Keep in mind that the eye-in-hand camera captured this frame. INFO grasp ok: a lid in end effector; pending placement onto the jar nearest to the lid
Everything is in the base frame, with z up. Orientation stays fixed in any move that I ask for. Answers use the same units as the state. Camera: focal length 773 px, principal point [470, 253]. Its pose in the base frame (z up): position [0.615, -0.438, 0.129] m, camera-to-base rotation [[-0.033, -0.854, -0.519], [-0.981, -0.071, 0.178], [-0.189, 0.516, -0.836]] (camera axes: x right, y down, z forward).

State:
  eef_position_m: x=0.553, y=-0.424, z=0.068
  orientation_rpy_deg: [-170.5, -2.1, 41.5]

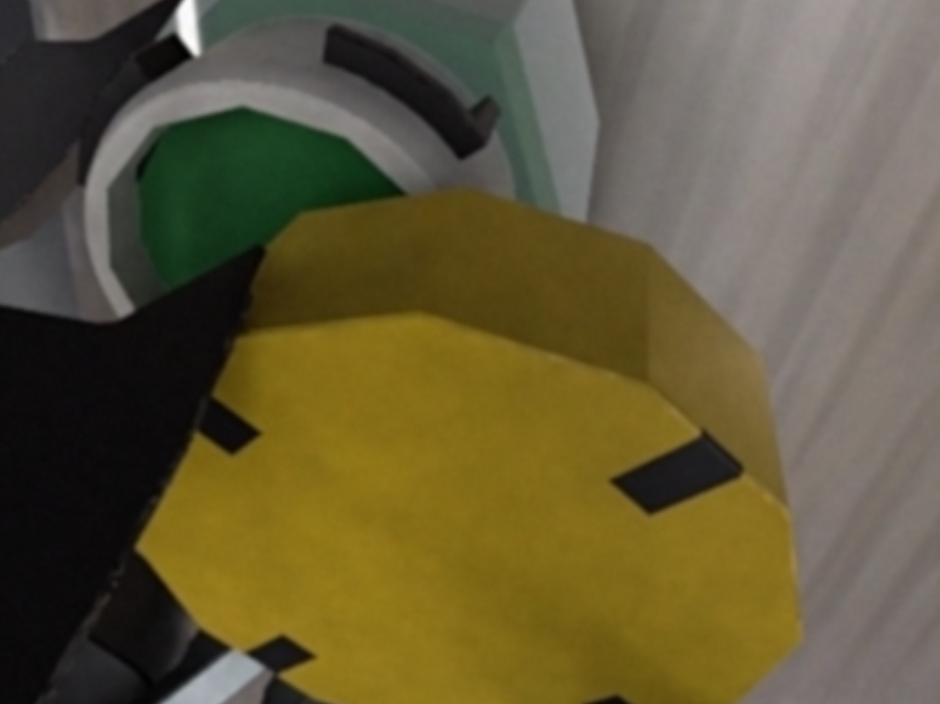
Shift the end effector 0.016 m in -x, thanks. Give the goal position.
x=0.537, y=-0.424, z=0.068

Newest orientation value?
[-170.5, -2.1, 41.5]

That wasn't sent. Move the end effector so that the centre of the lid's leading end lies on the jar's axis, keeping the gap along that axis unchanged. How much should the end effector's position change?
x=0.017, y=0.021, z=0.000
